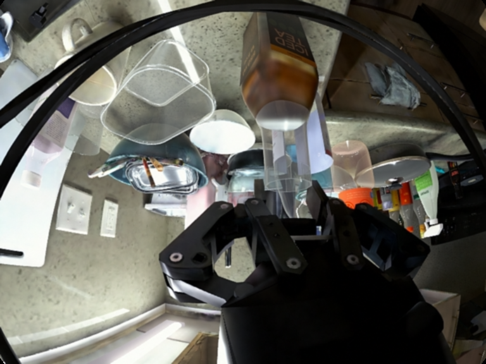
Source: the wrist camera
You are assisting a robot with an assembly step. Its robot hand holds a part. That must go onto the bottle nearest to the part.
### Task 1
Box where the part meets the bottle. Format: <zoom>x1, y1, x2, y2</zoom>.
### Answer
<zoom>250, 140, 350, 240</zoom>
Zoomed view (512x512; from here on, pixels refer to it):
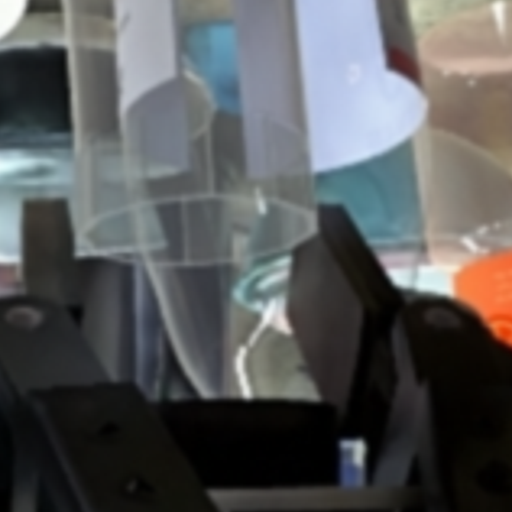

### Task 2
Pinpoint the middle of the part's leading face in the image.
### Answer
[199, 413]

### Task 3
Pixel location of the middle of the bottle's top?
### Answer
[197, 234]

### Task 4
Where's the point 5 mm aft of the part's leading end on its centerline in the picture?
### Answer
[199, 447]

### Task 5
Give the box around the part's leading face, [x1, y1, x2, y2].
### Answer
[60, 397, 338, 424]

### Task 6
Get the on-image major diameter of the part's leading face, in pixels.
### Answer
278 px

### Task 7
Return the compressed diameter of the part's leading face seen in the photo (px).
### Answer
26 px

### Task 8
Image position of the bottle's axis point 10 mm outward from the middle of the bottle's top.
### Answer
[200, 302]

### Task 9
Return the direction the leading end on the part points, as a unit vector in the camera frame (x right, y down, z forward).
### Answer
[0.03, -0.96, 0.28]

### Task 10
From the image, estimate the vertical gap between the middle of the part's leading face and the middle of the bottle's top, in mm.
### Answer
24.8 mm

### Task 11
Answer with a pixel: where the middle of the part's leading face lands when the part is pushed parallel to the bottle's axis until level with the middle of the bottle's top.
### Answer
[193, 248]

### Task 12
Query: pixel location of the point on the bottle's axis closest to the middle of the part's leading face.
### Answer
[204, 406]

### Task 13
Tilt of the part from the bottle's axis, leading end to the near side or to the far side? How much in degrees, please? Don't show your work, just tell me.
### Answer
near side, 2 deg

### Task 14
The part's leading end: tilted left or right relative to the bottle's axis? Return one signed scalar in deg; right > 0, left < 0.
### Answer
1

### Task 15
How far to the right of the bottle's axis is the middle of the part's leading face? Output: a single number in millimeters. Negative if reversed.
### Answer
-0.8

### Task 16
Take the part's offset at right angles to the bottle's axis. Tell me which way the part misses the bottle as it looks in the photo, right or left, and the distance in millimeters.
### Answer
Left, 0.8 millimeters

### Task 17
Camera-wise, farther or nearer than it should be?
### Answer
Farther

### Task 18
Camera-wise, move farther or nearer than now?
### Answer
Nearer

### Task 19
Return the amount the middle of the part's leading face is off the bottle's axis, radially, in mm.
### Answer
7.4 mm
